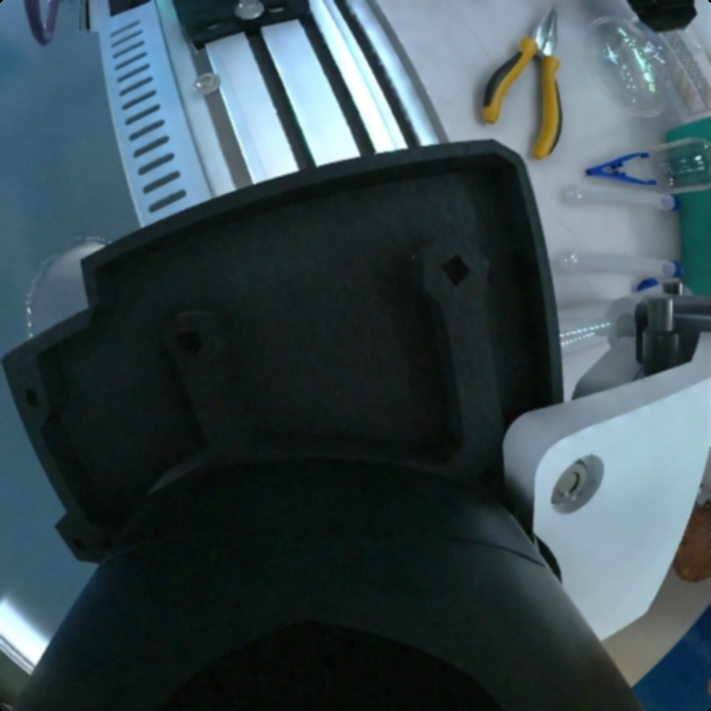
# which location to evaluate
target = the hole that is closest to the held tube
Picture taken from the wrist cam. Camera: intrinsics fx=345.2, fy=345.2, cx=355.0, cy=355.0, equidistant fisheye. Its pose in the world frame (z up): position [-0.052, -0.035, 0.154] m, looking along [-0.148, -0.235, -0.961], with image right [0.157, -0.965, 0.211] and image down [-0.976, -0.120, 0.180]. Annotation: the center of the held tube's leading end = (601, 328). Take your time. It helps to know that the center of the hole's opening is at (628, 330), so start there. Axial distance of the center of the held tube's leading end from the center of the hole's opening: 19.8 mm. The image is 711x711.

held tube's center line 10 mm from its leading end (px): (583, 333)
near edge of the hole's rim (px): (640, 325)
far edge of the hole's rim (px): (616, 334)
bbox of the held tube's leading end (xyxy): [592, 312, 611, 344]
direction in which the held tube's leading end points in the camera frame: [0.97, -0.23, -0.07]
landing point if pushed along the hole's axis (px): (625, 318)
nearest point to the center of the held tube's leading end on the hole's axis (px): (604, 340)
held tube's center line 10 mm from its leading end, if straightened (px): (587, 334)
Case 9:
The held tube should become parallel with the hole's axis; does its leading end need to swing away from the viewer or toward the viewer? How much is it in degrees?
13 degrees away
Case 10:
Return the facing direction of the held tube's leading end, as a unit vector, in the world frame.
[0.39, -0.89, 0.23]
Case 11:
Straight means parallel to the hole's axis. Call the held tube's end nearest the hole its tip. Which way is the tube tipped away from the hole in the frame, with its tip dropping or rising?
dropping
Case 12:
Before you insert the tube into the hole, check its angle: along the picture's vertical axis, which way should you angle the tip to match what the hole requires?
Up
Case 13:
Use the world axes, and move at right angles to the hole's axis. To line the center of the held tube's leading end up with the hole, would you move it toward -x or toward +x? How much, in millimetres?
5 mm -x
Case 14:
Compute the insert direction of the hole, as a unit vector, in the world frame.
[0.38, -0.92, 0.00]
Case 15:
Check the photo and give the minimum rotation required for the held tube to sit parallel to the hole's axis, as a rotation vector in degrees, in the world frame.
[12, 5, -1]
